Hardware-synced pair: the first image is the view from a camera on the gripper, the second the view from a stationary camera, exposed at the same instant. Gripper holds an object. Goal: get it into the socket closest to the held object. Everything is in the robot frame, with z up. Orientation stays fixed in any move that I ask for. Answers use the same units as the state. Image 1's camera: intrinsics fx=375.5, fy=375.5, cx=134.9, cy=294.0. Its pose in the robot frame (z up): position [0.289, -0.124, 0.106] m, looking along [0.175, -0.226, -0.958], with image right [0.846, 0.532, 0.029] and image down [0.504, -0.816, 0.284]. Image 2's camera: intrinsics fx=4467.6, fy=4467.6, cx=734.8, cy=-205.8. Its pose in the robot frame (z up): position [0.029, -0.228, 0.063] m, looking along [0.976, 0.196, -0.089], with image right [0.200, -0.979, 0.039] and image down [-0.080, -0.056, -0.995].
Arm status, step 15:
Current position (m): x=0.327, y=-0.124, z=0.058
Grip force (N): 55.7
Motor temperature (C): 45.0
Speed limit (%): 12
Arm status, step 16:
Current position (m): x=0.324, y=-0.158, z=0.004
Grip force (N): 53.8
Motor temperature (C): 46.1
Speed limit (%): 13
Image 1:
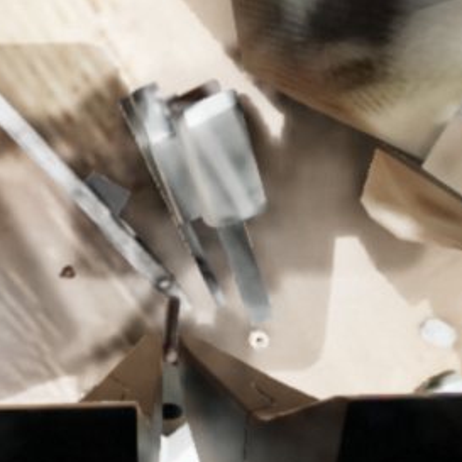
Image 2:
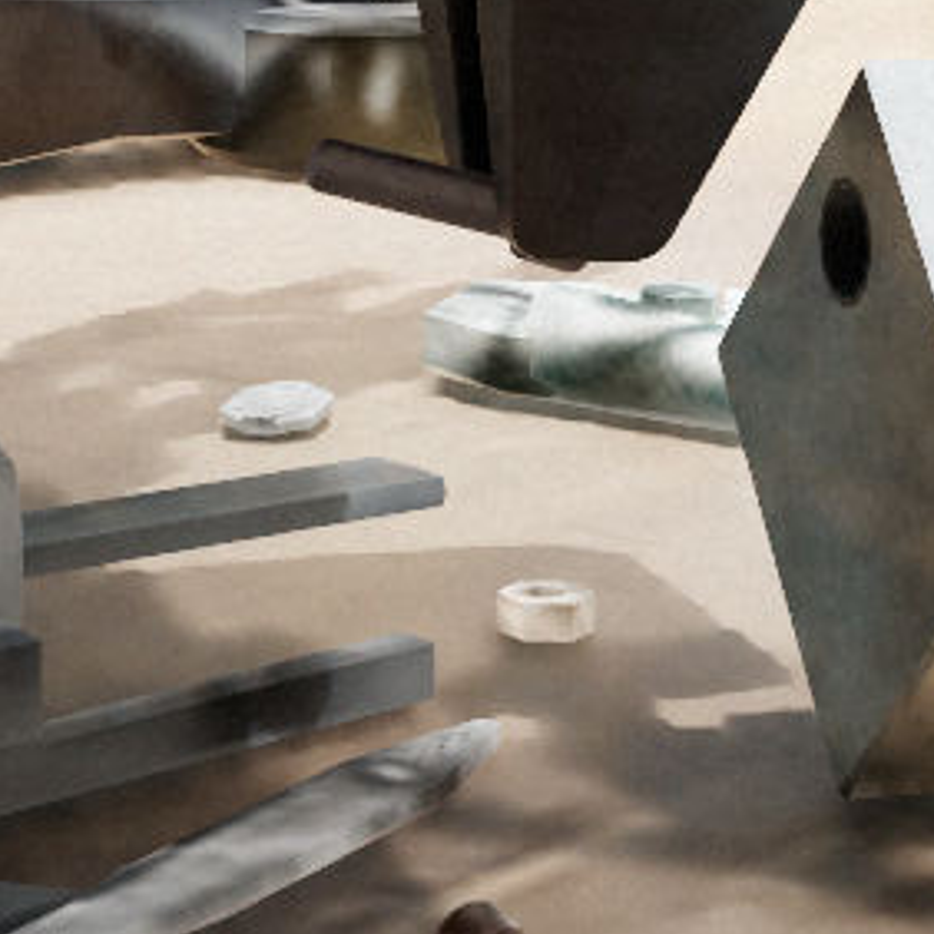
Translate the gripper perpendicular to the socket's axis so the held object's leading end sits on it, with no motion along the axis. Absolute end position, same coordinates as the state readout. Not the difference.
x=0.324, y=-0.158, z=0.002
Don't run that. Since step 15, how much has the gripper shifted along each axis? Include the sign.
x=-0.003, y=-0.034, z=-0.054
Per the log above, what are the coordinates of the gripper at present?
x=0.324, y=-0.158, z=0.004
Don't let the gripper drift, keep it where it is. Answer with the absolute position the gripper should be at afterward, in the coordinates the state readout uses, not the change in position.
x=0.324, y=-0.158, z=0.004
